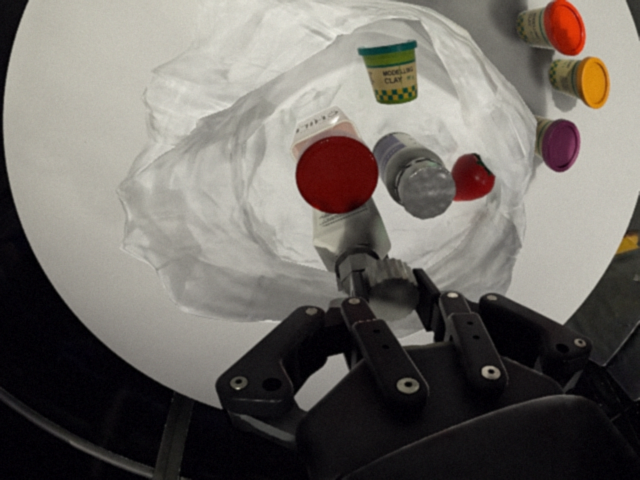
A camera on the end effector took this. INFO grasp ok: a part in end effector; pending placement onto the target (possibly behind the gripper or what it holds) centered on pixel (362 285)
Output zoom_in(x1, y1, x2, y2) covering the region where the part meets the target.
zoom_in(320, 190, 470, 340)
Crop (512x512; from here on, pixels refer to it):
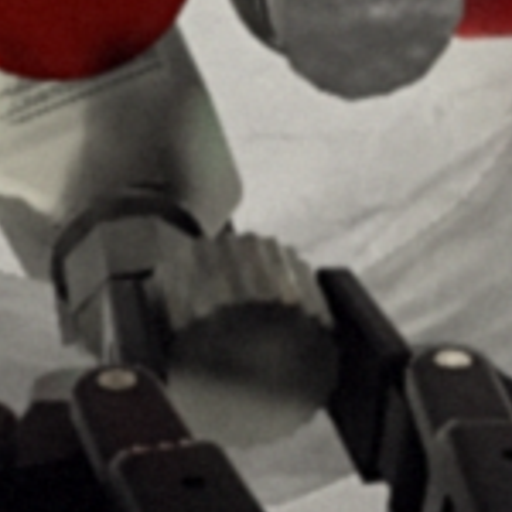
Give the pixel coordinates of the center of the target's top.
(143,324)
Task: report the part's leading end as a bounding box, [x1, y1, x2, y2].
[132, 230, 318, 384]
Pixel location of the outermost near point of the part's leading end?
(208,233)
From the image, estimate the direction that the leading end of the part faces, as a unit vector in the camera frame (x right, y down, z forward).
[0.02, -0.46, 0.89]
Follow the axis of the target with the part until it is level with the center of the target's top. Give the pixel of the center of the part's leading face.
(217,281)
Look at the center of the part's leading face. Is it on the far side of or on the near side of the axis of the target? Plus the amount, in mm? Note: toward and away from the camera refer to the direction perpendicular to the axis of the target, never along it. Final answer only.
5.5 mm to the near side
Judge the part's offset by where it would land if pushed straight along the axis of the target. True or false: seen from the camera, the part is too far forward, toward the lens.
True
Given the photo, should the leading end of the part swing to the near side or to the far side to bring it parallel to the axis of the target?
Near side
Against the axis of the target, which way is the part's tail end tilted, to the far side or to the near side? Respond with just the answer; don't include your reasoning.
Near side
